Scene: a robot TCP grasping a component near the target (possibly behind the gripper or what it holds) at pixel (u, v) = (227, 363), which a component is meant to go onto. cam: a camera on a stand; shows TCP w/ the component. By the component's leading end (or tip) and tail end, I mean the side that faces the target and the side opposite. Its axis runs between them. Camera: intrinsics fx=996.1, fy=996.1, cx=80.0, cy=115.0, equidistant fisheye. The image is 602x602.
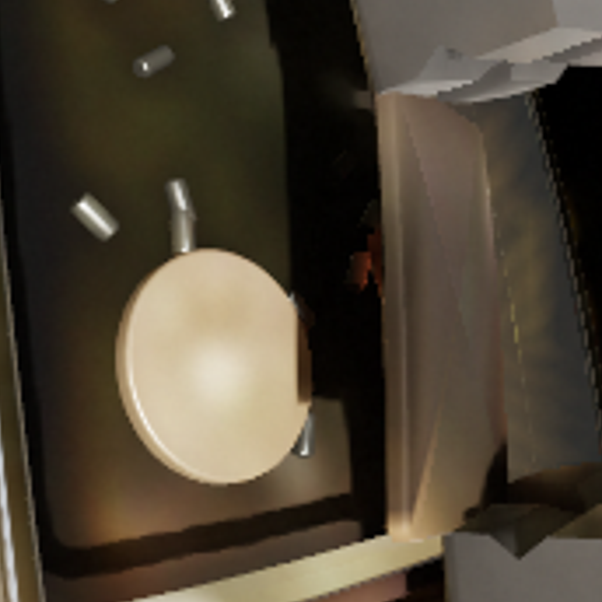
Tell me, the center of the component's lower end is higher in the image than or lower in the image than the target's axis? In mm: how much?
0 mm

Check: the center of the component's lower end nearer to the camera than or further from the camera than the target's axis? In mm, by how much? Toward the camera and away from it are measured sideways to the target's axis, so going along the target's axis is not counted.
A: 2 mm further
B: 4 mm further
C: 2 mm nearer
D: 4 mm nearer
A

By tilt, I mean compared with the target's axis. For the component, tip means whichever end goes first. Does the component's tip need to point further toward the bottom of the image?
Yes

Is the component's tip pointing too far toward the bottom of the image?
No

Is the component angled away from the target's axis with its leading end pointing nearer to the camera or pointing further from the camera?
Nearer

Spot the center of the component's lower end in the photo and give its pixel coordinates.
(431, 309)

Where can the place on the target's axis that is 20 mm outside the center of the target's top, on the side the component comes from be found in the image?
(408, 316)

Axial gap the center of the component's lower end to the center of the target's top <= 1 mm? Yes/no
No

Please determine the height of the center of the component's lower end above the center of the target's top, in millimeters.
21 mm

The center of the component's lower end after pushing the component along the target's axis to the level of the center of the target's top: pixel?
(244, 358)
